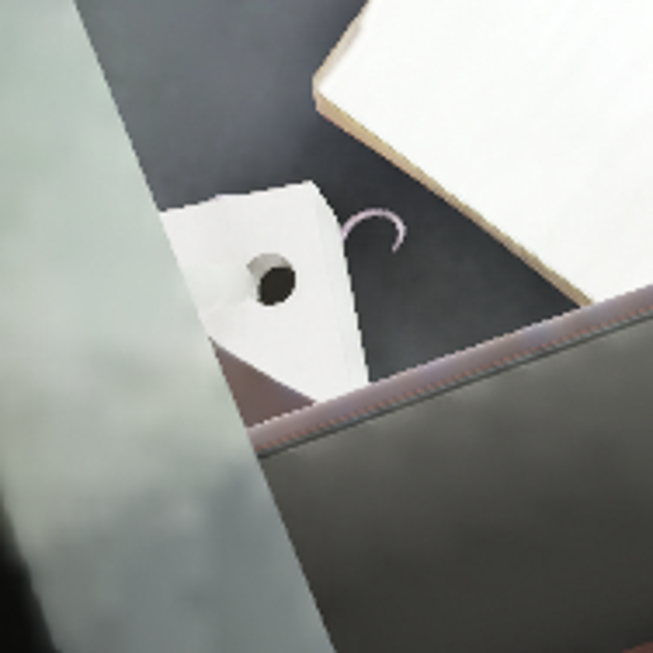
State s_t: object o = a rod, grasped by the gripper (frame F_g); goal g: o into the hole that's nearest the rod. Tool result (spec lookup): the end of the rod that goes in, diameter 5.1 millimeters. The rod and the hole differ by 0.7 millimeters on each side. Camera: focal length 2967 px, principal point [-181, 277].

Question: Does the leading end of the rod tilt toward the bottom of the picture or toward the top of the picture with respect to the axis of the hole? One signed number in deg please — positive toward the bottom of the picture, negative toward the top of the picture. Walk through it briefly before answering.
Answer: Leading end at [232, 283]
50 mm back along its center line: [197, 292]
If it were straight, that would be at [181, 242]
The difference has a component of 49.3 px toward the bottom of the picture
At about 9.63 px/mm, that's 49.3 / 9.63 = 5.1 mm
Its back end leans asin(5.1 / 50) = 6° that way, so its leading end points toward the top of the picture
Final answer: -6
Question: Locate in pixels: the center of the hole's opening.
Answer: [269, 278]
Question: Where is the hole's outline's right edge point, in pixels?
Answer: [296, 278]
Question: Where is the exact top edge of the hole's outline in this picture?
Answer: [269, 252]
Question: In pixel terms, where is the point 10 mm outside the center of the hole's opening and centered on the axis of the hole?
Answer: [261, 271]
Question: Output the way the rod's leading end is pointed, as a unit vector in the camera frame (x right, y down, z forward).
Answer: [0.21, -0.02, 0.98]
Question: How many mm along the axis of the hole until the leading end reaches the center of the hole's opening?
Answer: Can't tell exactly from nearly end-on: roughly 0 to 16 mm. A look from the side would settle it.
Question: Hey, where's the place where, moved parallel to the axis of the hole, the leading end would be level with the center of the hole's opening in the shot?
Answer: [232, 284]
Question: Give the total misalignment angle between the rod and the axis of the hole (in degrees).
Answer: 6°
